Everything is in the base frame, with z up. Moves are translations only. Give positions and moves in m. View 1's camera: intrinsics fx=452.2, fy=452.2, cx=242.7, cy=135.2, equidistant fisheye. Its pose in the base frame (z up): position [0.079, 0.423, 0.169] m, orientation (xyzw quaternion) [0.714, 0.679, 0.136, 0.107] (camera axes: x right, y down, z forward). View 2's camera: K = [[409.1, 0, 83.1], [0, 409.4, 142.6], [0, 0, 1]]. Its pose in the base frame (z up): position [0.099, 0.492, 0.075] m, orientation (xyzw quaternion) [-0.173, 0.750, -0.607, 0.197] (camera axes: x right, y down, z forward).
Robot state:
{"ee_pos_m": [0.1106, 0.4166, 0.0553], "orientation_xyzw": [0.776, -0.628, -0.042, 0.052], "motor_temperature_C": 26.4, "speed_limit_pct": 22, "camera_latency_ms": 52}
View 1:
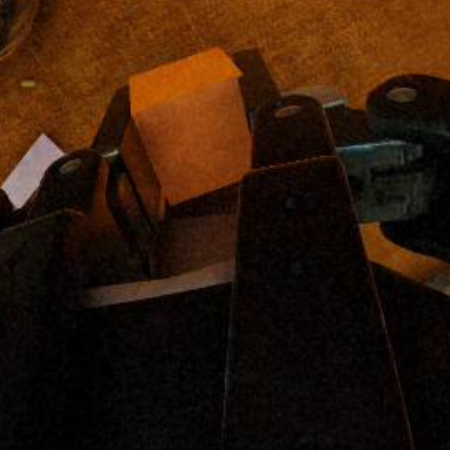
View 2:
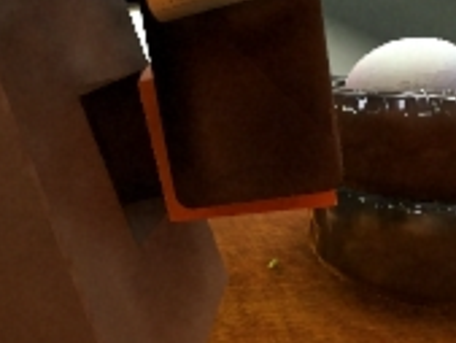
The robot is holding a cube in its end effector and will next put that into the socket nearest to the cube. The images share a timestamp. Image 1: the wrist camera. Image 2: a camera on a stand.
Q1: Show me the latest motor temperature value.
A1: 26.4 C
